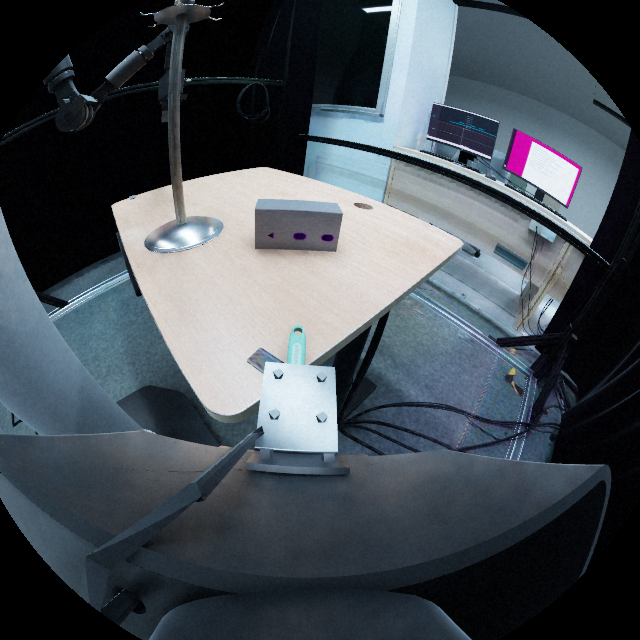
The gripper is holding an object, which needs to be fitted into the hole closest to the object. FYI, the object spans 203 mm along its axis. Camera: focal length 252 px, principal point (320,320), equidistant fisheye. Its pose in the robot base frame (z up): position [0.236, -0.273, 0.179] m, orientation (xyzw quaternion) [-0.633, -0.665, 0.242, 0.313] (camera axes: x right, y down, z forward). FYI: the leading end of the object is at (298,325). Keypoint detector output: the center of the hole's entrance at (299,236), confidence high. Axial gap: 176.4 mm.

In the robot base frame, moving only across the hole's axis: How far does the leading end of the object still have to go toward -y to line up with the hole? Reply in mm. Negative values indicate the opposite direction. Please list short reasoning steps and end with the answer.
Move to the right ≈ 10.2 mm, along [-0.12, 0.98, 0.14]
Move further from the camera ≈ -0.8 mm, along [-0.02, 0.14, -0.99]
y: 10.2 × 0.98 + -0.8 × 0.14 = 9.9 mm
Answer: -9.9
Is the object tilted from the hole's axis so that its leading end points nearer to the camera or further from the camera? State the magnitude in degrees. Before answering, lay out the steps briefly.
If it were straight, the object would be seen about 46° from end-on
It's seen about 54° from end-on
Its tail end leans 54 - 46 = 8° further from the camera, so its leading end points nearer to the camera
Answer: Nearer, 8 deg
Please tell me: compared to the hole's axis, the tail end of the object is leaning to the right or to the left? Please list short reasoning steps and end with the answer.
Leading end at (298,325)
30 mm back along its center line: (296,355)
If it were straight, that would be at (300,352)
The difference has a component of 4.6 px to the left
At about 1.24 px/mm, that's 4.6 / 1.24 = 3.7 mm
Its tail end leans asin(3.7 / 30) = 7° that way, so its leading end points to the right
Answer: Left
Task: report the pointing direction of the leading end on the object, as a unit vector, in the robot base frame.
[-0.99, -0.01, 0.15]
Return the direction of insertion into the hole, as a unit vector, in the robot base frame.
[-0.99, -0.12, 0.00]
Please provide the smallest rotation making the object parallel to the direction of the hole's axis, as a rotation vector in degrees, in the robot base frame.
[1, -9, 6]
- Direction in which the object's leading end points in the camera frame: [0.01, -0.79, 0.61]
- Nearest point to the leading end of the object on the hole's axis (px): (310,323)
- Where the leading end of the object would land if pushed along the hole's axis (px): (292,237)
